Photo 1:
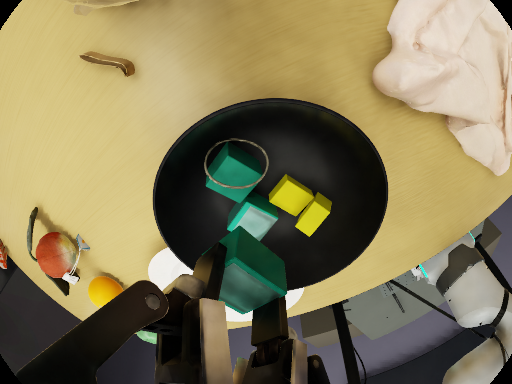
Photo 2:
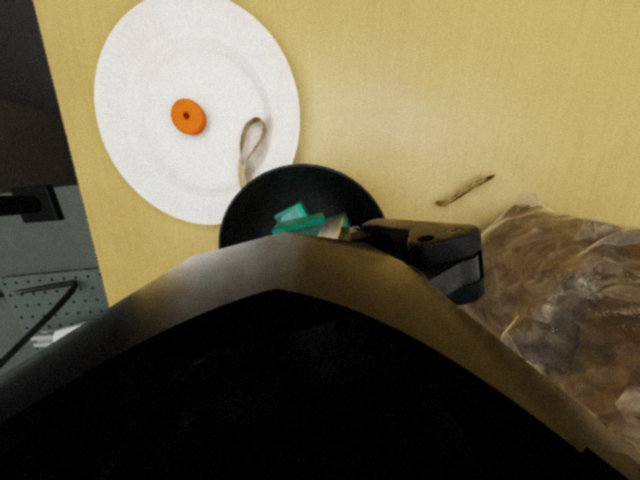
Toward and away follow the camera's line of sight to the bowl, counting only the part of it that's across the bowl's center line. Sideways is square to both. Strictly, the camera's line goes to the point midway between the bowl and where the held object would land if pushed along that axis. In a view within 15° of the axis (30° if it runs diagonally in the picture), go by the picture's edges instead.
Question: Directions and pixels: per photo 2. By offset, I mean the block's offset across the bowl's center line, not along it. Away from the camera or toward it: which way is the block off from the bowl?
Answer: toward

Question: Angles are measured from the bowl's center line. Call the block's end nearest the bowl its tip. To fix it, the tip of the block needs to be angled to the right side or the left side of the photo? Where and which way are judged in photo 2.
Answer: It needs to be angled to the right side.

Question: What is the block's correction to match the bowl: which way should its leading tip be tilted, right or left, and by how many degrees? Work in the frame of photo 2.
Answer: Right, 6 degrees

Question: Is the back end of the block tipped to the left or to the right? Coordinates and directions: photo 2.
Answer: right
